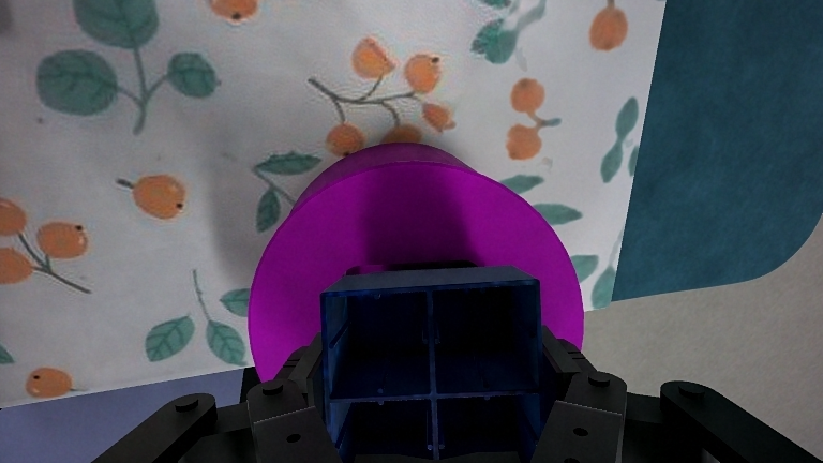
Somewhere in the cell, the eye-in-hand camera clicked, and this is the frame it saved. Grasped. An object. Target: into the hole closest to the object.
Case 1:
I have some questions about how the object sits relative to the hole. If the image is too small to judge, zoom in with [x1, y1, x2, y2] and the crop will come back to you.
[300, 133, 630, 463]
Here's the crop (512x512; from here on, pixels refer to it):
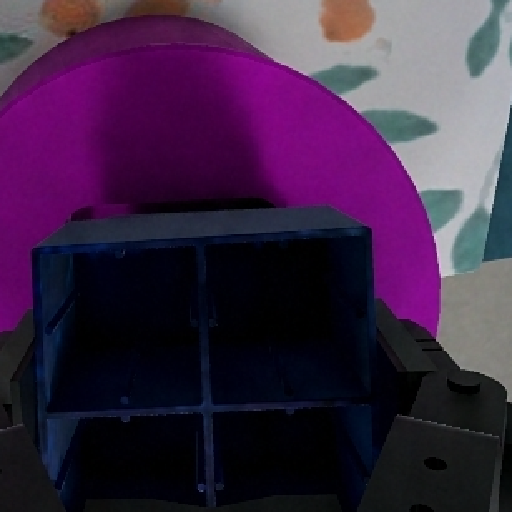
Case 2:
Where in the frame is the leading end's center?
(202, 322)
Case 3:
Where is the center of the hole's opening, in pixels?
(177, 308)
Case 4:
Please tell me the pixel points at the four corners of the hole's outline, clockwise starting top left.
(58, 207), (283, 195), (291, 404), (78, 414)
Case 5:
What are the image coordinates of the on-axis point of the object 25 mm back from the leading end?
(203, 353)
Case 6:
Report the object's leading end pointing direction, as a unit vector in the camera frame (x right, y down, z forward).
[0.03, -0.03, 1.00]
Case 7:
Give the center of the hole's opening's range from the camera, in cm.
18.9 cm
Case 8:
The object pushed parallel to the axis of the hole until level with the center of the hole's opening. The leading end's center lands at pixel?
(201, 309)
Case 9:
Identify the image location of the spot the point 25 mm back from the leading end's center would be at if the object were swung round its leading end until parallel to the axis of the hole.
(204, 368)
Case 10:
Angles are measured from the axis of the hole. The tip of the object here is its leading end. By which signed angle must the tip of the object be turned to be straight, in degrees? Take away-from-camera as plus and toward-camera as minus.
-8.0°
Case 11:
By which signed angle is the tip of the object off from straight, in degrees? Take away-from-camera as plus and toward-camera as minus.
+8.0°
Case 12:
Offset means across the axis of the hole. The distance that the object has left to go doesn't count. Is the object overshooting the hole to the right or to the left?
right
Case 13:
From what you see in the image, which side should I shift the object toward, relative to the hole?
The left
